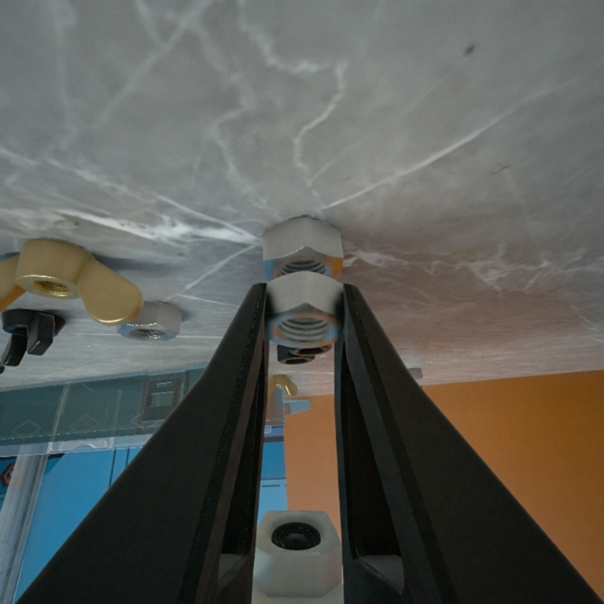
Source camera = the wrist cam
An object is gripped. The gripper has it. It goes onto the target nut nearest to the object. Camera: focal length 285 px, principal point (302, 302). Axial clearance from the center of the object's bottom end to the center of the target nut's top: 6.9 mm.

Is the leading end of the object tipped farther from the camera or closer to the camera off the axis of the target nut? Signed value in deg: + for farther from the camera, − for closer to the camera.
+9.1

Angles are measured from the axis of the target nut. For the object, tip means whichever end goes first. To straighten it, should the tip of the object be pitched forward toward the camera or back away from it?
The tip should be pitched forward toward the camera.

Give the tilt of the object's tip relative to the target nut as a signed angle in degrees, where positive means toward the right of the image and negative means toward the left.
+4.2°

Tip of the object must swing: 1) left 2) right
1

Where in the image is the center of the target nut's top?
(303, 274)

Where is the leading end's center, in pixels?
(304, 295)

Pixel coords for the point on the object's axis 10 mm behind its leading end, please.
(304, 325)

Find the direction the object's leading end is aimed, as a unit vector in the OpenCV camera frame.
[0.01, -0.84, 0.54]

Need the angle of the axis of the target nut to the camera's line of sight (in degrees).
61.0 deg

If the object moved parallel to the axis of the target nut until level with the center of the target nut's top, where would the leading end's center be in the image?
(302, 275)

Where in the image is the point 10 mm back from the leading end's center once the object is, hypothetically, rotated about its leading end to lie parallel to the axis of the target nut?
(306, 327)
